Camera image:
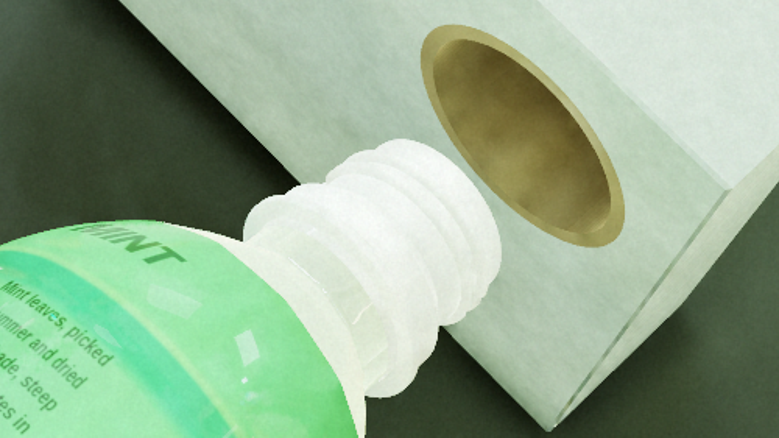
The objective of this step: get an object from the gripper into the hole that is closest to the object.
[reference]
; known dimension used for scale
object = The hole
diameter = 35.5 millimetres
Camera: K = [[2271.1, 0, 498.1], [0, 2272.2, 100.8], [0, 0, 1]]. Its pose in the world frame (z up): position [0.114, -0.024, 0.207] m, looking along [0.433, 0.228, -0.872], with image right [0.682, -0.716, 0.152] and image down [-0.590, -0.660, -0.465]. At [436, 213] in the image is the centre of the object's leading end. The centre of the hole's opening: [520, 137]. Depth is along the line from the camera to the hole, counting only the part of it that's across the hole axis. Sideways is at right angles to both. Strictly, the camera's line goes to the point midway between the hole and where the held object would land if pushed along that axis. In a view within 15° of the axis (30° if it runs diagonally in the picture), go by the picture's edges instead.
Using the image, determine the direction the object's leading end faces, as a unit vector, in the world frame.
[0.98, -0.01, -0.18]
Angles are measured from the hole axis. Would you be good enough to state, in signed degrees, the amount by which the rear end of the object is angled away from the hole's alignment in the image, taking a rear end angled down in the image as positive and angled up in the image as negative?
-2.7°
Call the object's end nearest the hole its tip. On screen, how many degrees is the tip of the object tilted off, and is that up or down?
2.7°, down
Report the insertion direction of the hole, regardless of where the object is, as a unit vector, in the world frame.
[1.00, 0.00, 0.00]
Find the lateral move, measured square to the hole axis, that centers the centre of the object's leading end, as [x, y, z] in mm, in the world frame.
[0.0, 0.2, 0.1]
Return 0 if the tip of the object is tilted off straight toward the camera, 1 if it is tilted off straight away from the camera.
1
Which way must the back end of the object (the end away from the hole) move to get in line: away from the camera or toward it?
Away from the camera
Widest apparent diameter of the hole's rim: 241 px
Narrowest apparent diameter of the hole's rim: 103 px
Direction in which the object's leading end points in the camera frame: [0.65, -0.49, 0.58]
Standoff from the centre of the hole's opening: 17.8 mm
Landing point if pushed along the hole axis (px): [520, 139]
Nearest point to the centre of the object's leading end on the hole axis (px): [435, 212]
